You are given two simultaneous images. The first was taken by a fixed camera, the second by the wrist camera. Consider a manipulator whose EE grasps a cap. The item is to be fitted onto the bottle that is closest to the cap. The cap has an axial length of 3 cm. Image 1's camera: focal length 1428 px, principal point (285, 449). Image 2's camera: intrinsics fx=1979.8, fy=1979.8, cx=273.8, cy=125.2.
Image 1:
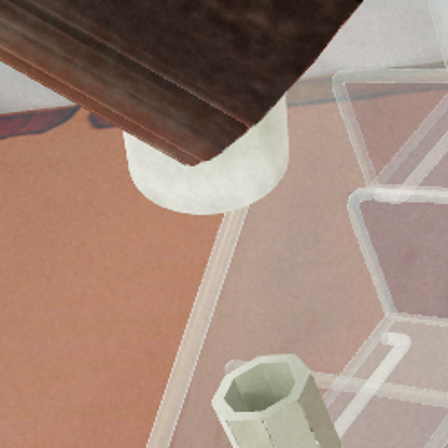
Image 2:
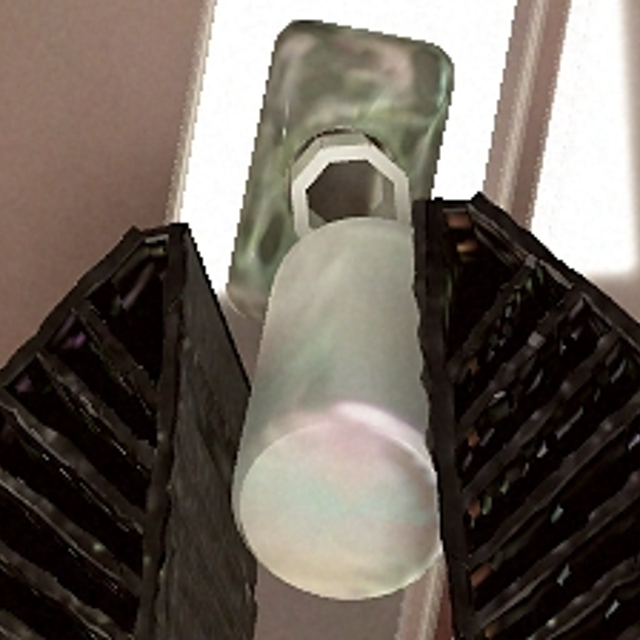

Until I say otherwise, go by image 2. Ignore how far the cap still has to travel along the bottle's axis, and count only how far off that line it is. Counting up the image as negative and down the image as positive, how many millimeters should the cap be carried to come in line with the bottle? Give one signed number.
-6 mm
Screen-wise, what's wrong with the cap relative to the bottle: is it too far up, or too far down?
It's too far down on the screen.
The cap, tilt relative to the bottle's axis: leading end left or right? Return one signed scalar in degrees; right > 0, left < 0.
5.5
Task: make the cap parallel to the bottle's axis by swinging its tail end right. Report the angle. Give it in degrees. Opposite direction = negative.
5.5
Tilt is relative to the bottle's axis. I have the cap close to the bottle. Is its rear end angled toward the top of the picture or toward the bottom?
Bottom
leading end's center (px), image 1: (208, 157)
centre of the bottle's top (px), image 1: (260, 386)
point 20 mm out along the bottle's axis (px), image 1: (196, 247)
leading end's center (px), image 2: (368, 305)
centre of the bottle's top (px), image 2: (351, 203)
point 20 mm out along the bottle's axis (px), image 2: (359, 221)
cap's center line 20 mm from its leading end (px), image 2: (353, 435)
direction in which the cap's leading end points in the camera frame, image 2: [0.10, -0.39, 0.91]
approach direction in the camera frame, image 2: [0.00, -0.04, 1.00]
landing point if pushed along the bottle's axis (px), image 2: (354, 265)
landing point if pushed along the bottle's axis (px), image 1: (306, 385)
